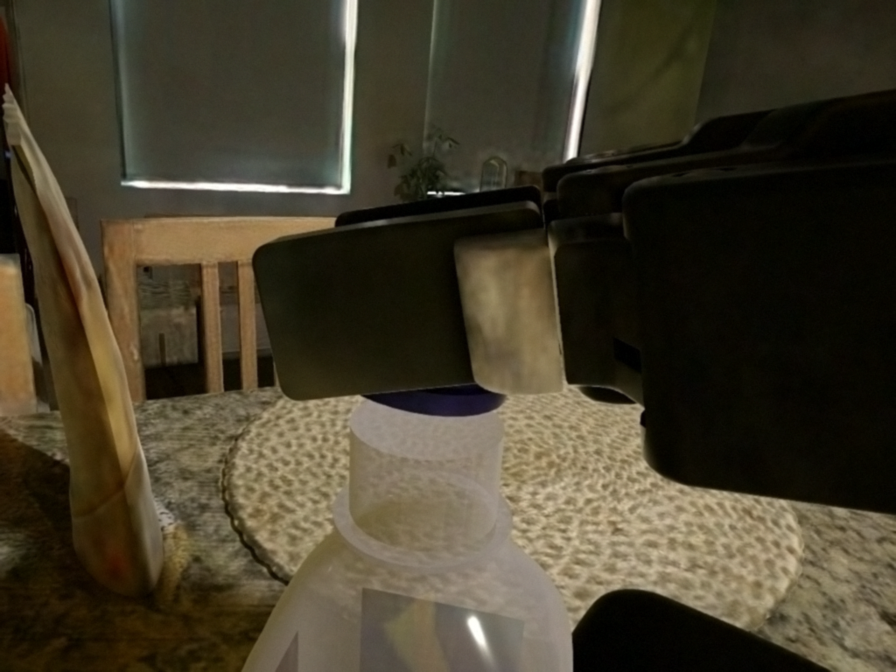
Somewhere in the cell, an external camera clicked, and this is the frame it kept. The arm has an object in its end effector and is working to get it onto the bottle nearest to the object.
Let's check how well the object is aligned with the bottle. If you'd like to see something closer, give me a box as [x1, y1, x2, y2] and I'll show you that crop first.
[260, 250, 560, 550]
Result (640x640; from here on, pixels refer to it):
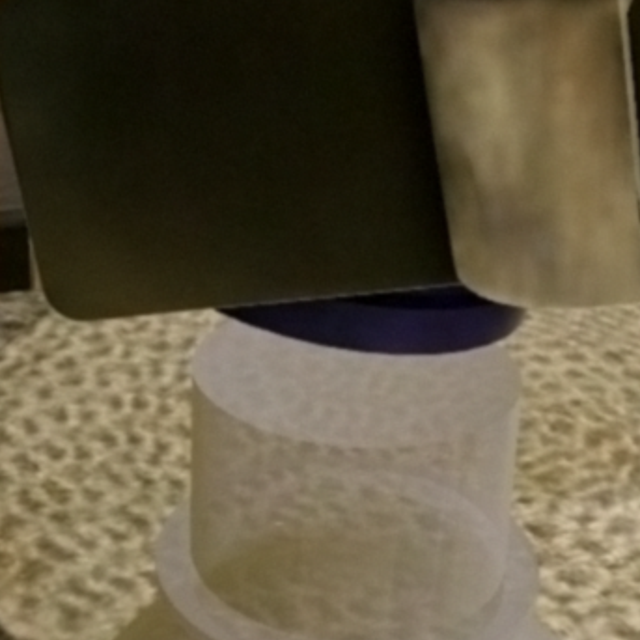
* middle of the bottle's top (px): (357, 364)
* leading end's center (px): (334, 260)
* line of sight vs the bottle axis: 65°
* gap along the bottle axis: 0.85 cm
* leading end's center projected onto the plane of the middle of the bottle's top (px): (326, 360)
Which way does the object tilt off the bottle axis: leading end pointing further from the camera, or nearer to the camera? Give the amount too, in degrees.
1° further
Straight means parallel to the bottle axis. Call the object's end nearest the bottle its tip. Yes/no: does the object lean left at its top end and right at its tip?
no
